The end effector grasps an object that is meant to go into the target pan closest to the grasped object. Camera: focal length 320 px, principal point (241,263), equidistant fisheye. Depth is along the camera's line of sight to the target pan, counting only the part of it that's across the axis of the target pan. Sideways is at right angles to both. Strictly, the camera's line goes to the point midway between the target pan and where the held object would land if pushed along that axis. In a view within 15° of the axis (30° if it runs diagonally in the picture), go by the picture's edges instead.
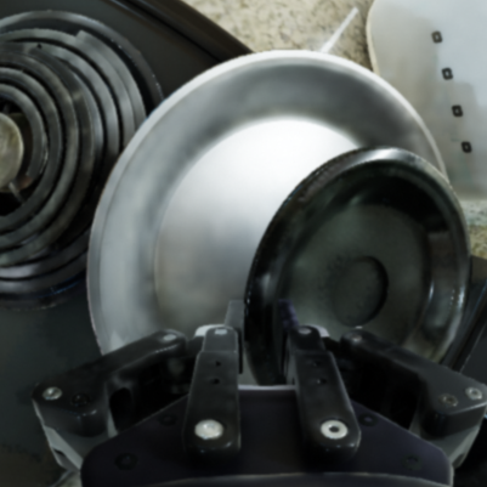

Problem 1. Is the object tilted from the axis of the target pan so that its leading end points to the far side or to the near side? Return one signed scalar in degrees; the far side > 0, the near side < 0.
6
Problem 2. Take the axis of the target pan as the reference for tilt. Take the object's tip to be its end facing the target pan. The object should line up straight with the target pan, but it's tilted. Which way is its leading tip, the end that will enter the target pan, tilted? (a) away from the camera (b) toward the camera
a
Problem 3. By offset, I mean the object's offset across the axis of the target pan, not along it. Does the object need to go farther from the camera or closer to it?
Closer to the camera, by 16 mm.
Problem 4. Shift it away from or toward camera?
Toward
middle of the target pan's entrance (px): (329,278)
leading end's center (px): (357,290)
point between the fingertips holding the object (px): (259,318)
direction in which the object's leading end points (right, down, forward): [-0.27, -0.20, 0.94]
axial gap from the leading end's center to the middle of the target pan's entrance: 15 mm
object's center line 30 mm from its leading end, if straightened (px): (388,305)
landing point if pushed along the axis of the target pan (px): (344,284)
